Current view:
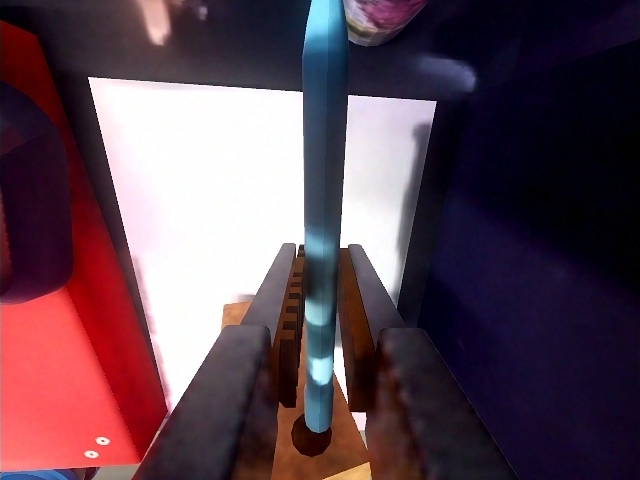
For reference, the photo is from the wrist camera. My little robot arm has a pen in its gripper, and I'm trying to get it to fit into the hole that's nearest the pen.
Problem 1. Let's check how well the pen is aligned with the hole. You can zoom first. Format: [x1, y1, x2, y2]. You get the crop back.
[240, 330, 390, 480]
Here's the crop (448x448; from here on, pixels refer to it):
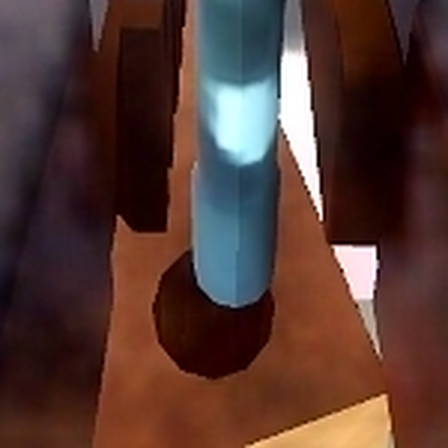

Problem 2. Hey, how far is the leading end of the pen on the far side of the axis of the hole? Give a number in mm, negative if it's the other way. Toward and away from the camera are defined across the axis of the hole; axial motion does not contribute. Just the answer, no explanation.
2.3

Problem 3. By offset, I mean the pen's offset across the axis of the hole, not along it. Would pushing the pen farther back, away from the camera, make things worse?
Yes

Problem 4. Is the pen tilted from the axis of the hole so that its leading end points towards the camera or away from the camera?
away

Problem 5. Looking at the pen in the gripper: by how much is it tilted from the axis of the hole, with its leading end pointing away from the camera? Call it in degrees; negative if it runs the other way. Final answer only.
3

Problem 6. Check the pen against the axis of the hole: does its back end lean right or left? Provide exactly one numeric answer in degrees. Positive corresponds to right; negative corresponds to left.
-1

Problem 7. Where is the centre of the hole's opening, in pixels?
(213, 306)

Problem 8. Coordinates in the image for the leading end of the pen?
(234, 267)

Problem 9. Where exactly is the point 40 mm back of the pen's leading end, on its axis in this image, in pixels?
(239, 49)

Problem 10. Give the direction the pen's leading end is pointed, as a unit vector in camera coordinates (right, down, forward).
[-0.02, 0.92, 0.40]

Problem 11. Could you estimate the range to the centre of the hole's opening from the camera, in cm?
12.4 cm

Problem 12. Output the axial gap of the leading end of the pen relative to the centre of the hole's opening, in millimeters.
4.3 mm

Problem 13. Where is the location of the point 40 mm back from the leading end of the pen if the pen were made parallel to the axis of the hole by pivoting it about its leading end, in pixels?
(245, 35)

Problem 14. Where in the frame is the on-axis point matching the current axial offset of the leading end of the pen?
(214, 284)

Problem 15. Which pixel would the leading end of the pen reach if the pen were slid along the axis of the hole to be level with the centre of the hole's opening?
(233, 288)

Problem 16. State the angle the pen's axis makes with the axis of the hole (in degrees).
3°
